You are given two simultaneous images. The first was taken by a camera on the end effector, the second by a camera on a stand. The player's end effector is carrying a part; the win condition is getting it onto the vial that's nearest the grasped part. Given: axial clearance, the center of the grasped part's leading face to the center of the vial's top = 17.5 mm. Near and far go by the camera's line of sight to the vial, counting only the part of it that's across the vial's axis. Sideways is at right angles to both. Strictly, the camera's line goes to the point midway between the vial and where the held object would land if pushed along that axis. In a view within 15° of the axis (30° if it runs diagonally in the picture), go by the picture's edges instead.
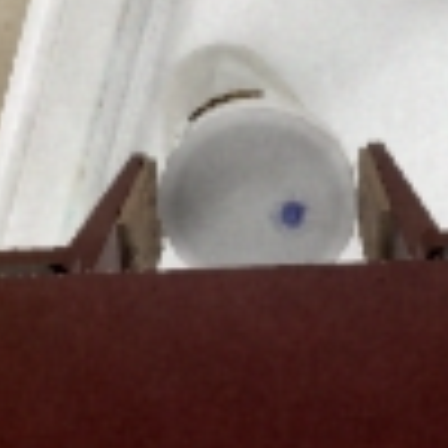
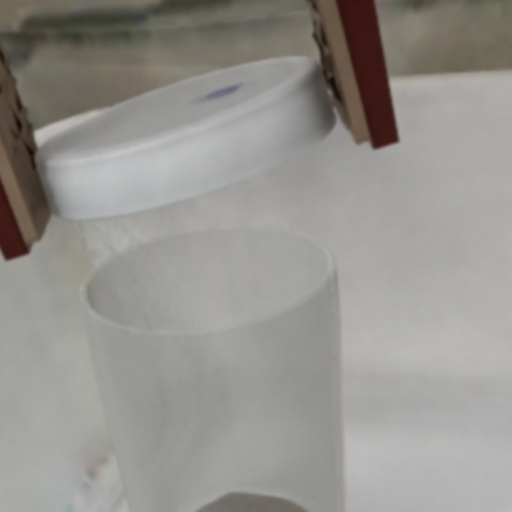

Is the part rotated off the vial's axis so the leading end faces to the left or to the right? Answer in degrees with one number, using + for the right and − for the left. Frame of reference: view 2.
10

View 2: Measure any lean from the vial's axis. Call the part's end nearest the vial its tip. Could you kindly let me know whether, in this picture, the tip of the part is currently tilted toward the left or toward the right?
The tip is tilted toward the right.

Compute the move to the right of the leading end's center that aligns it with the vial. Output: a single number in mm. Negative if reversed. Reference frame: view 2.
-0.1

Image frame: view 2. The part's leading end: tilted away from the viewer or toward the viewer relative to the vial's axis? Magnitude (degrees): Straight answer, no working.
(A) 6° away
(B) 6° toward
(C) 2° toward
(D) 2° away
B
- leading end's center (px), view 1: (258, 192)
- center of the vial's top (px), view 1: (246, 164)
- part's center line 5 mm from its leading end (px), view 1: (257, 199)
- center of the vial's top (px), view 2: (206, 272)
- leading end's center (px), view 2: (191, 164)
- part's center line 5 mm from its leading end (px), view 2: (181, 131)
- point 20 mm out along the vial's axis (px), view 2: (188, 148)
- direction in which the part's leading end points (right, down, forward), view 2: [0.31, 0.89, 0.34]
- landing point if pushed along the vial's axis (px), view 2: (206, 272)
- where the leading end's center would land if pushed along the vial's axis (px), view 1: (247, 163)

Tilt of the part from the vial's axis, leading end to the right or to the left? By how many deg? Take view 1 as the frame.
right, 8°

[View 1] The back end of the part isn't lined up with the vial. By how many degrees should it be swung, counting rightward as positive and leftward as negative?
+8°
